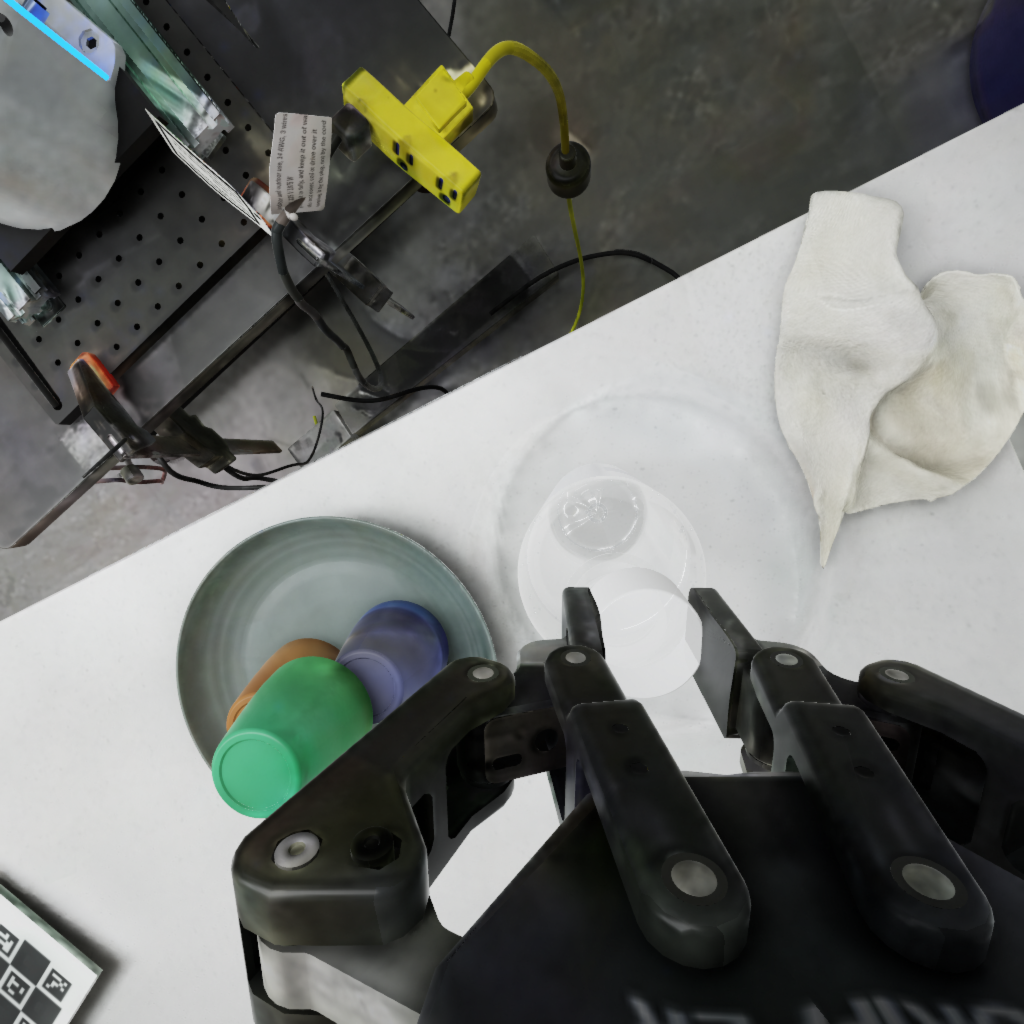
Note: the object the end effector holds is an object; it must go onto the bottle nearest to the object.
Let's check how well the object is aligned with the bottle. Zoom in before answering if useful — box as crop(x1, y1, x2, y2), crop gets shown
crop(480, 490, 750, 760)
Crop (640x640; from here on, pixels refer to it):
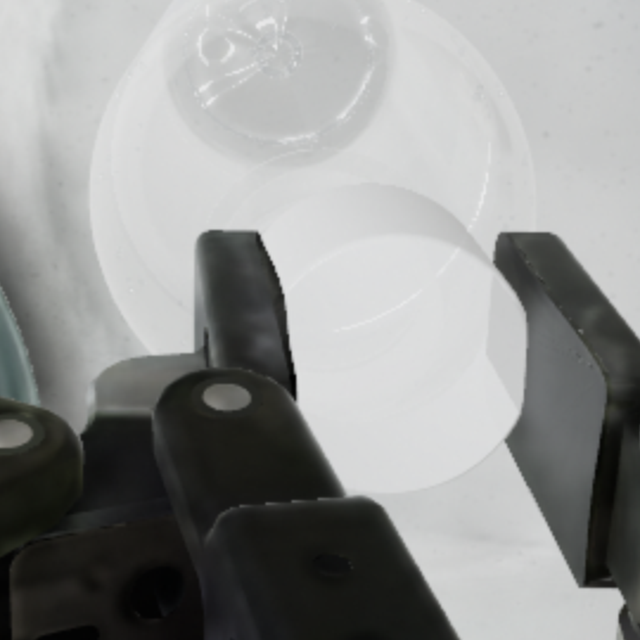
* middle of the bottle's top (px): (324, 276)
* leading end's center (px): (364, 305)
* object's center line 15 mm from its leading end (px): (389, 358)
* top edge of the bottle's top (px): (326, 150)
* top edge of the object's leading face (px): (369, 183)
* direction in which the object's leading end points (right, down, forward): [0.01, -0.21, 0.98]
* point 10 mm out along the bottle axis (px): (328, 297)
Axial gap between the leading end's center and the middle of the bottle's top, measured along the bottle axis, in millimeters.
Hard to tell from nearly end-on: probably 4 to 25 mm. A look from the side would help.
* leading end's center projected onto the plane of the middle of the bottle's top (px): (352, 265)
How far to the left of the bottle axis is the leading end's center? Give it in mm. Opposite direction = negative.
-3.6
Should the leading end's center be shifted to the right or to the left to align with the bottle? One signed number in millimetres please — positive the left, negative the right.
+3.6
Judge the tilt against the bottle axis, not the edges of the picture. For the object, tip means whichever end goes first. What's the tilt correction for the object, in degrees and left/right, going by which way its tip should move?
6° right
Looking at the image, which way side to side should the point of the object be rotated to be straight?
Right
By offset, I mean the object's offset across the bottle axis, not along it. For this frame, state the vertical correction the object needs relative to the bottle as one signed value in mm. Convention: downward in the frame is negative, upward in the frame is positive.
-1.7 mm
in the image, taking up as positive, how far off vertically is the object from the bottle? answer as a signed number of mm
+1.7 mm
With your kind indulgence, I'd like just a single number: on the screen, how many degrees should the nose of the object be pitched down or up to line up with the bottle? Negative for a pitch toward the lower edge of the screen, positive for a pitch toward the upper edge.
-6°
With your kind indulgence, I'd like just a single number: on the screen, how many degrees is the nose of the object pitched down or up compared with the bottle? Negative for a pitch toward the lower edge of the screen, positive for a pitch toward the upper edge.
+6°
